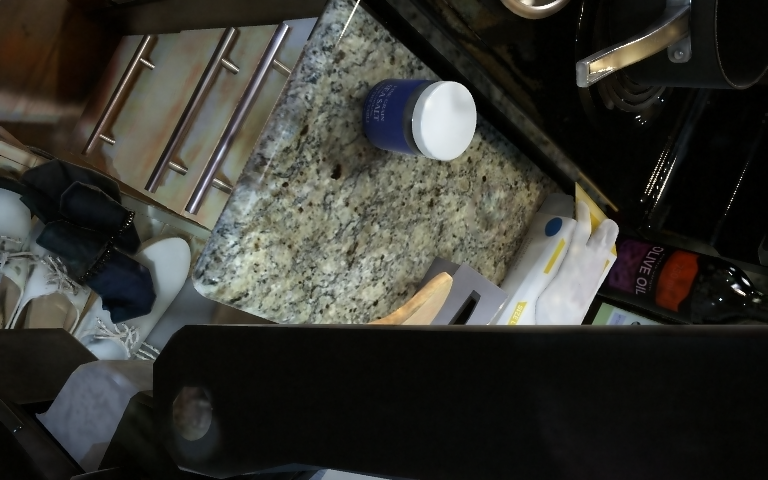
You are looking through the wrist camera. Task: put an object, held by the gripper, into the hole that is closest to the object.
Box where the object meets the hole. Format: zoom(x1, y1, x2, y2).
zoom(400, 270, 510, 380)
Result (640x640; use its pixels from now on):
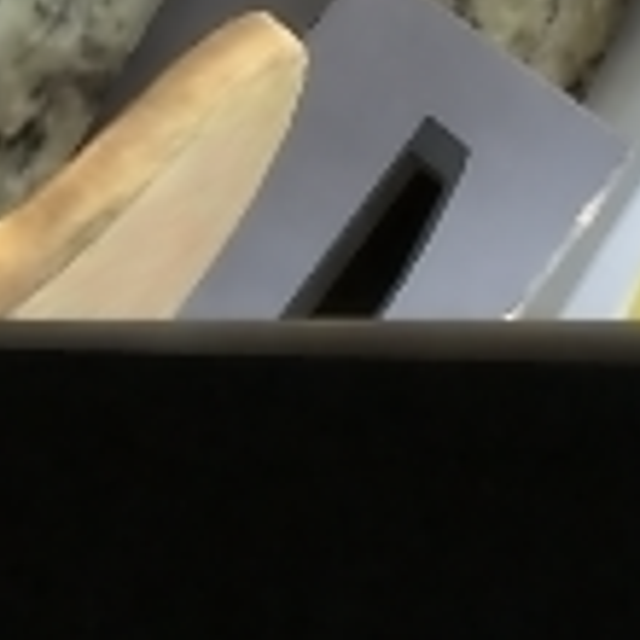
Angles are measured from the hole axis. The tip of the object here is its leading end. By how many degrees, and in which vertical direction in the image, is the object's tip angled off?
8° up
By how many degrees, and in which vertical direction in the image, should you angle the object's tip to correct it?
8° down
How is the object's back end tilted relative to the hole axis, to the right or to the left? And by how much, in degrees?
Left, 7°
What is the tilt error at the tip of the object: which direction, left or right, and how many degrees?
Right, 7°
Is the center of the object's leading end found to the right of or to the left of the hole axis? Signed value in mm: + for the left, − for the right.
0
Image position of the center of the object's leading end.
x=187, y=261
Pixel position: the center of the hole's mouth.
x=321, y=329
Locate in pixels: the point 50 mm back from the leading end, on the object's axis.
x=67, y=302
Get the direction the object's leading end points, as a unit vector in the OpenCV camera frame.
[0.30, 0.05, 0.95]
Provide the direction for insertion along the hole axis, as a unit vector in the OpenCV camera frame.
[0.18, 0.18, 0.97]
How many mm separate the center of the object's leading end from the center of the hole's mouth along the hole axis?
Can't tell exactly when looking along the axis: about 196 to 255 mm. A look from the side would help.
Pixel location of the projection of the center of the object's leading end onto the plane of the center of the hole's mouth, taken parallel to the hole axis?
x=321, y=336
